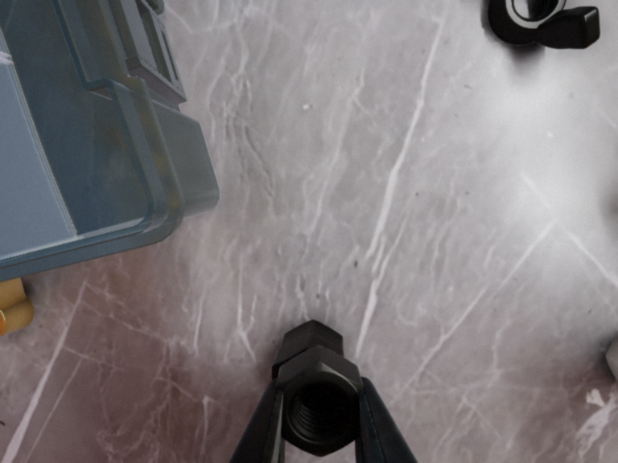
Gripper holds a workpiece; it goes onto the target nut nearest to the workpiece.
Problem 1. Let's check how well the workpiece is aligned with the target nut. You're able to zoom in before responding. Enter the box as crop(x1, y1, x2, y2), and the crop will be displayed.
crop(220, 270, 400, 450)
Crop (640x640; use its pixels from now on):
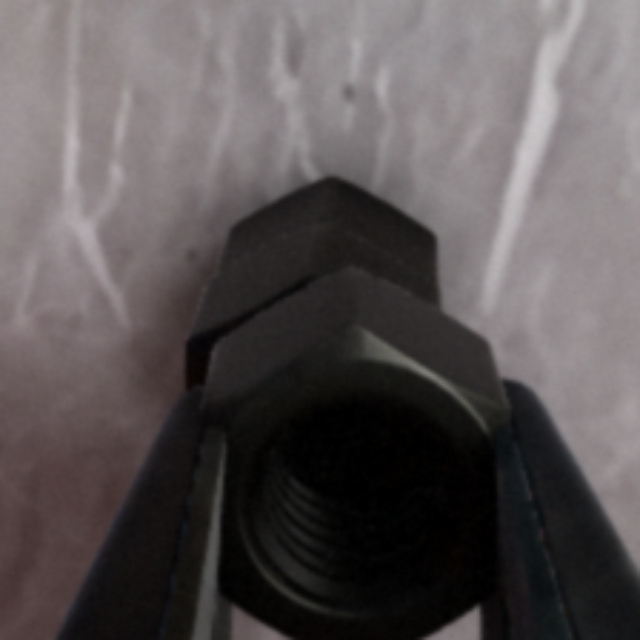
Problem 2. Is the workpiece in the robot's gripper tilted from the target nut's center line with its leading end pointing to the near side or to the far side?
far side
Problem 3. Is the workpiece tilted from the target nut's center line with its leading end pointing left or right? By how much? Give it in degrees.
left, 3.6°
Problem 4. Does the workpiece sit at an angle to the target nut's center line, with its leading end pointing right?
no
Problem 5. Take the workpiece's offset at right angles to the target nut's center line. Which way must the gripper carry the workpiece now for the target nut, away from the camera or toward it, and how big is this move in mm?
Away from the camera, 4.1 mm.
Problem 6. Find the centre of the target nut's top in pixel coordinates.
(312, 420)
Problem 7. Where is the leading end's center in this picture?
(353, 413)
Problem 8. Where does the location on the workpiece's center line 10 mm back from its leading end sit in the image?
(355, 482)
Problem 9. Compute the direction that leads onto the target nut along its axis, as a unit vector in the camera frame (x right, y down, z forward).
[0.09, -0.15, 0.98]
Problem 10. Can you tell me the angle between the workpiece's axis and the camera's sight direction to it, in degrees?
28.8°
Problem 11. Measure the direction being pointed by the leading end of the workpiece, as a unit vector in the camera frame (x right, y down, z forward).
[0.01, -0.06, 1.00]
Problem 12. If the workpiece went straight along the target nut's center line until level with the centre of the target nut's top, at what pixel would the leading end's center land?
(355, 384)
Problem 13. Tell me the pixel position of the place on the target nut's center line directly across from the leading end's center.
(308, 450)
